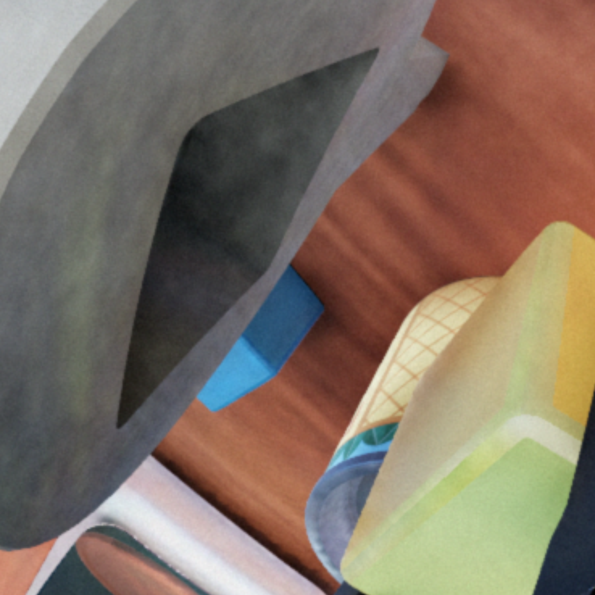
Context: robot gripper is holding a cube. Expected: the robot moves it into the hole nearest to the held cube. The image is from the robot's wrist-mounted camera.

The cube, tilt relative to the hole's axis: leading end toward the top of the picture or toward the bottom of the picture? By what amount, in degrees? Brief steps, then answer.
Leading end at (445, 389)
10 mm back along its center line: (534, 444)
If it were straight, that would be at (535, 444)
The difference has a component of 0.7 px toward the bottom of the picture
At about 10.65 px/mm, that's 0.7 / 10.65 = 0.1 mm
Its rear end leans asin(0.1 / 10) = 1° that way, so its leading end points toward the top of the picture
Answer: Up, 1°
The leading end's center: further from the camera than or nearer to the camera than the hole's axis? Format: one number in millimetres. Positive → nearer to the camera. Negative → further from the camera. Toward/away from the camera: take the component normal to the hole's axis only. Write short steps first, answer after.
Leading end at (445, 389), hole at (243, 225)
Gap along the axis ≈ 24.2 mm
Pushed straight in, it lands at (220, 242)
Its miss has a component of 10.4 px nearer to the camera
Scale that way ≈ 2.82 px/mm
Offset = 10.4 / 2.82 = 3.7 mm
Answer: 3.7
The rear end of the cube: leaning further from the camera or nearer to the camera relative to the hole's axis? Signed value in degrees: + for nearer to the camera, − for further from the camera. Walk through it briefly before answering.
If it were straight, the cube would be seen about 100° from end-on
It's seen about 101° from end-on
Its rear end leans 101 - 100 = 1° further from the camera, so its leading end points nearer to the camera
Answer: -1
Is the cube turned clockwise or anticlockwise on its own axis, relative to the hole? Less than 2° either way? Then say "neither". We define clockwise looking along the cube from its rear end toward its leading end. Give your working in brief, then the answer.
Across its leading end, its midline runs from (376, 467) to (542, 278)
Matched to the hole, that would run from (375, 467) to (542, 278)
So it's rolled about 0°
Answer: neither
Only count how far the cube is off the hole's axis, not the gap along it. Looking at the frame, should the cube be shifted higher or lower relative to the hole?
Higher
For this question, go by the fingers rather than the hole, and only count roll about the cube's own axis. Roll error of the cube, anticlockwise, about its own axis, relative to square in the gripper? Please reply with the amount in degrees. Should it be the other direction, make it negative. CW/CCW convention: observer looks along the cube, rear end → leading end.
-1
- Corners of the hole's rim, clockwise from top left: (187, 124), (383, 44), (269, 268), (114, 436)
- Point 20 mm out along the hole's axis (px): (417, 339)
